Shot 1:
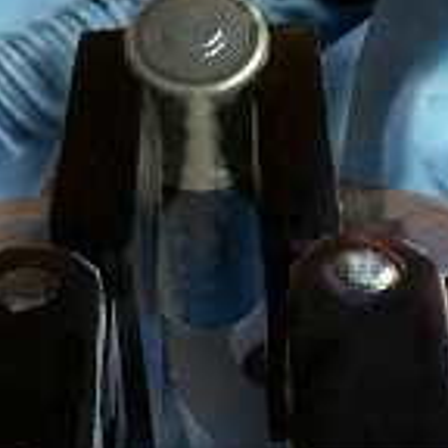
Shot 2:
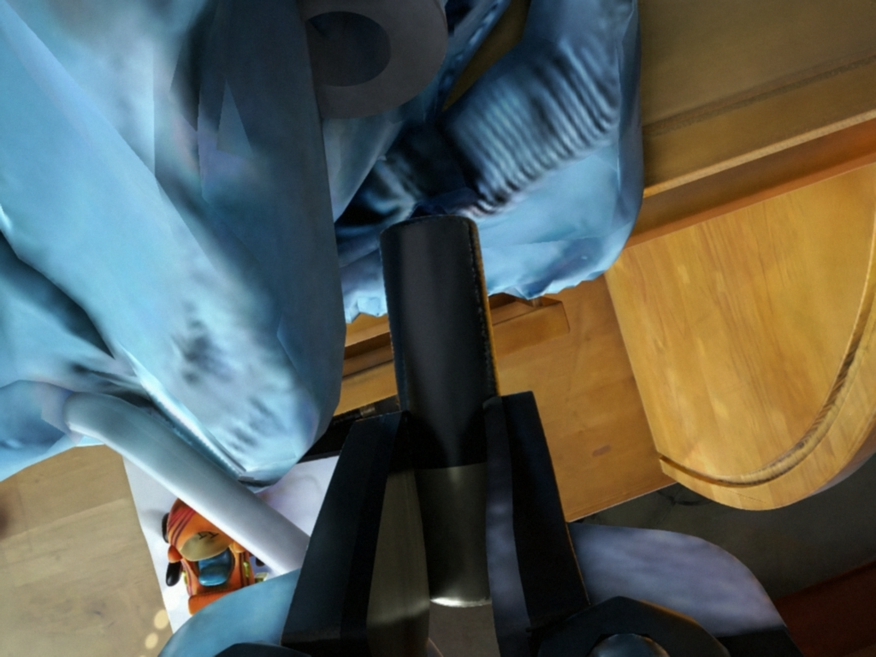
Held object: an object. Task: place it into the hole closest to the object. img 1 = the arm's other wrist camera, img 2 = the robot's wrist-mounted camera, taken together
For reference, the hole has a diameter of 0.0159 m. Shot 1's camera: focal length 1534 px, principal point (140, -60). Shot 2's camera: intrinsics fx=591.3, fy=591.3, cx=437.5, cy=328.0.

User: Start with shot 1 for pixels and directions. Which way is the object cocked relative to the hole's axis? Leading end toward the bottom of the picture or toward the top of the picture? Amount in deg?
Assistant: Down, 12°
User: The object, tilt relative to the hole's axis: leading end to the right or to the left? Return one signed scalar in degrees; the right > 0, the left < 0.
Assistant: -1
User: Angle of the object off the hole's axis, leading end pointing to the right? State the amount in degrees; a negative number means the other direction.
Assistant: -1
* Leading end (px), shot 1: (208, 280)
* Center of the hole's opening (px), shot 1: (289, 339)
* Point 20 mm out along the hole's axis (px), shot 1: (291, 299)
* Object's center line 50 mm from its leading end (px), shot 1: (195, 26)
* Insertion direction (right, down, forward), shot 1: [0.07, 0.48, 0.88]
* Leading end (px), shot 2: (427, 227)
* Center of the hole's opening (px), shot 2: (341, 51)
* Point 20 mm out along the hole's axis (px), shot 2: (351, 162)
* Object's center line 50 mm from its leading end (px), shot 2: (475, 597)
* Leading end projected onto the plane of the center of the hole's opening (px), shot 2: (402, 34)
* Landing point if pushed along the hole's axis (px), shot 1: (217, 348)
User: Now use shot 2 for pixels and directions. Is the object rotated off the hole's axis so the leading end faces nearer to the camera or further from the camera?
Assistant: Nearer
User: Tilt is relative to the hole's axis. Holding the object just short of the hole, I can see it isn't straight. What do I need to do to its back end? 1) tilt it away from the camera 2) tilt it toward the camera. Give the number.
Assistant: 2
